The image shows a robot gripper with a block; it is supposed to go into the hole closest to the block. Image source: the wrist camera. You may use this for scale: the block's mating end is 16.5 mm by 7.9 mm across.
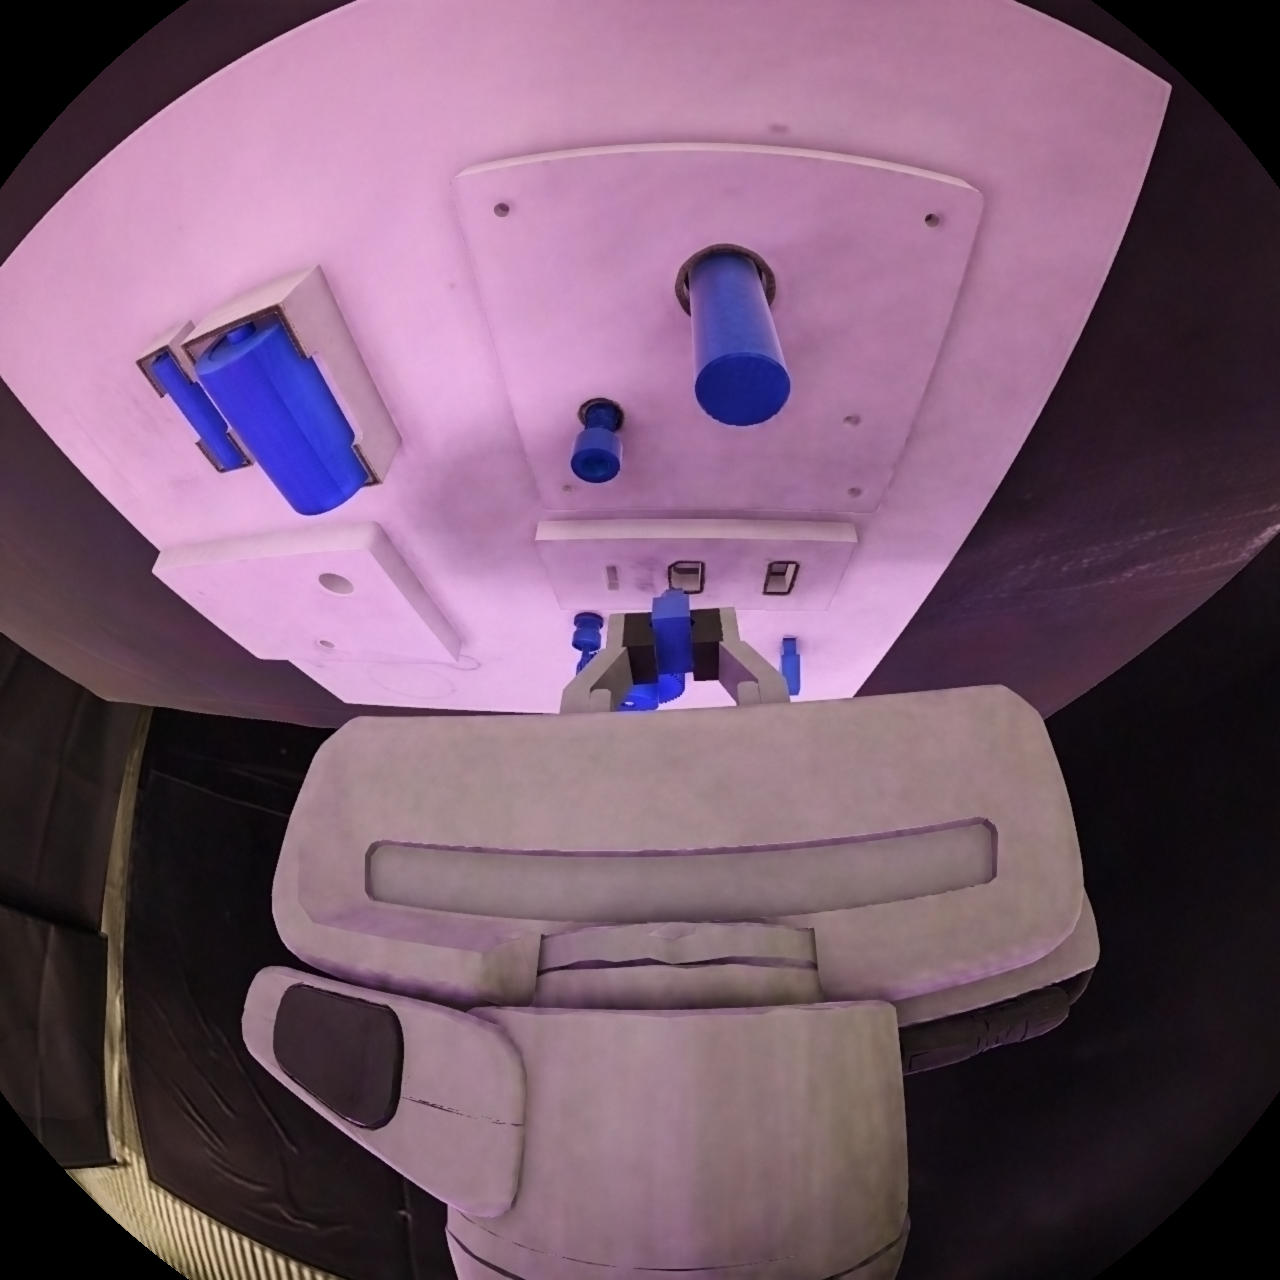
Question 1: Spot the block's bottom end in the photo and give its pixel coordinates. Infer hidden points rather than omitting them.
(673, 609)

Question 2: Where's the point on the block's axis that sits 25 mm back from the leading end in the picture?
(674, 645)

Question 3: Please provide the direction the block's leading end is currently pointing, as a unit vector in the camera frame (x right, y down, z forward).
[0.05, -0.51, 0.86]

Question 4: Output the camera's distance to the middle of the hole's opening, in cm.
20.8 cm

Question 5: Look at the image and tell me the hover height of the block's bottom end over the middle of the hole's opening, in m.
0.0181 m

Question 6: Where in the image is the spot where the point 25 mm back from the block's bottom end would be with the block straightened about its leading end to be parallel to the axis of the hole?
(672, 673)

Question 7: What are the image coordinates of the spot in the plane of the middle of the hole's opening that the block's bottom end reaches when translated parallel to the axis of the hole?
(674, 567)

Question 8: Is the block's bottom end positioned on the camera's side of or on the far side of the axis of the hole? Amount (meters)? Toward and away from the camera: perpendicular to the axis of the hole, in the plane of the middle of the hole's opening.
camera's side, 0.0070 m

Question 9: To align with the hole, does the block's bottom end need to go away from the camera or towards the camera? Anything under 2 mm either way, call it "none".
away

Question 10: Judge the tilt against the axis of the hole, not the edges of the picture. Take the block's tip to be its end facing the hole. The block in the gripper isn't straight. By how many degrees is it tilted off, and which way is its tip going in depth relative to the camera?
32.0°, tip away from the camera

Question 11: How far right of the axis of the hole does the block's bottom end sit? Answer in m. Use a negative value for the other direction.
-0.0047

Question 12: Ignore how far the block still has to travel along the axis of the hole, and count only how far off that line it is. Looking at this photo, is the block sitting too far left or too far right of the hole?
It's sitting too far left.

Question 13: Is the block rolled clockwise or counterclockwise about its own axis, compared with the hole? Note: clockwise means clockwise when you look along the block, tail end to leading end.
counterclockwise

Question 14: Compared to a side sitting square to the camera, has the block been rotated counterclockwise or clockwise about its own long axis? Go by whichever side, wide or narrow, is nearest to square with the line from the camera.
counterclockwise
